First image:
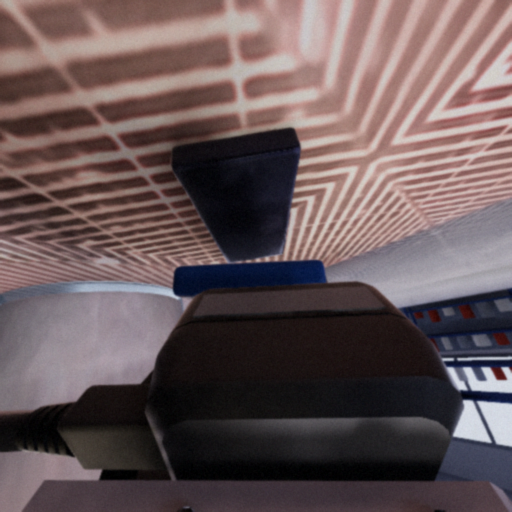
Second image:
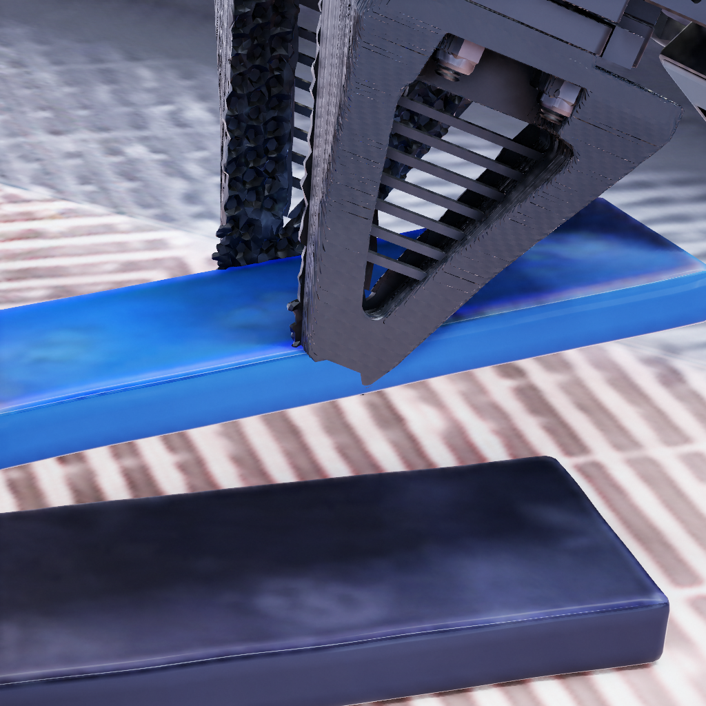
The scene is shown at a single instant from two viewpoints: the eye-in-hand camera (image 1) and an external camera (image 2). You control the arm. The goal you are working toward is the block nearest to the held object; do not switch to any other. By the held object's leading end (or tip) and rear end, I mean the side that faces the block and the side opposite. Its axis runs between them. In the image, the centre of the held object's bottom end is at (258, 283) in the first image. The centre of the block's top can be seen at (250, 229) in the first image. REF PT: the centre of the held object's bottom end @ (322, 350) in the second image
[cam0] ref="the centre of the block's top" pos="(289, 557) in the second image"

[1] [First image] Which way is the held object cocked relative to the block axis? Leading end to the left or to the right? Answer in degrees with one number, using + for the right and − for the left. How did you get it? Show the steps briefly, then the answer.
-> Leading end at (258, 283)
10 mm back along its center line: (258, 298)
If it were straight, that would be at (260, 297)
The difference has a component of 1.7 px to the left
At about 1.45 px/mm, that's 1.7 / 1.45 = 1.2 mm
Its rear end leans asin(1.2 / 10) = 7° that way, so its leading end points to the right
So: 7

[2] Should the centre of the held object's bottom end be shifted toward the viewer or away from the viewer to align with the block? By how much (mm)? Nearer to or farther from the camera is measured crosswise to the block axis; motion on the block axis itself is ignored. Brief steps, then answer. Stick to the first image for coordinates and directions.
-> The first image: leading end at (258, 283), block at (250, 229)
The second image: leading end at (322, 350), block at (289, 557)
Let g be the gap along the axis, d the offset away from the first image's camera, and s the offset to the right in the first image
s ≈ -0.5 mm
In the first image it looks 38.3 mm out along the axis: 0.88 g + 0.48 d = 38.3
In the second image it looks 4.0 mm across the axis (right is positive): -0.95 d + 0.31 s = 4.0
Solving: g = 45.9 mm, d = -4.4 mm
So: 4.4 mm away

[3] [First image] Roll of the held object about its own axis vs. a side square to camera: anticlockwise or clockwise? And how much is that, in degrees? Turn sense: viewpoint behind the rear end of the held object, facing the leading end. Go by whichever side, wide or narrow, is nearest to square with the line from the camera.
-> 3° anticlockwise

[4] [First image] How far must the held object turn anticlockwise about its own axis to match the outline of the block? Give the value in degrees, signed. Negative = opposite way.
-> -1

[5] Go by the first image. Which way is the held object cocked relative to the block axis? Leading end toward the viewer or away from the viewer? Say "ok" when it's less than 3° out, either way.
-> toward

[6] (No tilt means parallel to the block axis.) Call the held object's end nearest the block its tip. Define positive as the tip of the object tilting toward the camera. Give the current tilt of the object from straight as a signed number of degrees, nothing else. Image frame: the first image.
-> 7
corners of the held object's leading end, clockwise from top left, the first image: (171, 264), (325, 256), (288, 290), (235, 292)
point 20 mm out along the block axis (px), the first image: (253, 252)
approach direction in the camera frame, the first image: [-0.15, -0.92, 0.36]
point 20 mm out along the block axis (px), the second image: (294, 471)
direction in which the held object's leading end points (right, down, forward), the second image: [0.09, 0.93, 0.36]
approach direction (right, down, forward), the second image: [-0.06, 0.90, 0.43]
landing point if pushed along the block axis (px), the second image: (309, 554)
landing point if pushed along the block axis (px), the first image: (248, 226)
